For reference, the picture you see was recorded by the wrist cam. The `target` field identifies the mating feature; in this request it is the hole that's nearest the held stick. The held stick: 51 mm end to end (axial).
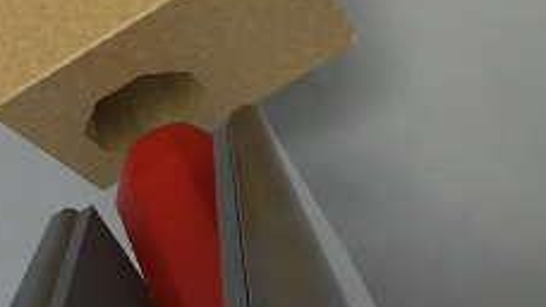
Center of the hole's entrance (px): (146, 113)
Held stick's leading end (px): (161, 144)
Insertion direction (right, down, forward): [-0.36, -0.78, 0.52]
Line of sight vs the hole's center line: 58°
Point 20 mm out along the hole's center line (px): (196, 226)
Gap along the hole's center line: 8.1 mm
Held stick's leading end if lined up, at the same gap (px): (165, 156)
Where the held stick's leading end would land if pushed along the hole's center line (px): (141, 99)
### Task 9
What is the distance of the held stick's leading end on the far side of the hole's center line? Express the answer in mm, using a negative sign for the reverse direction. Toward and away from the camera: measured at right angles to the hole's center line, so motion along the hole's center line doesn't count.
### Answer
-3.9
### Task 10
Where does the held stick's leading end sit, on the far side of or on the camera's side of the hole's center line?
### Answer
Camera's side
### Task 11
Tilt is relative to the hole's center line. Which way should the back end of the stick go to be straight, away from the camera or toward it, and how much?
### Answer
Toward the camera, 4 degrees.
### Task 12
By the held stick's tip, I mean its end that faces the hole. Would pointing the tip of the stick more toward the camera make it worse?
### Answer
Yes
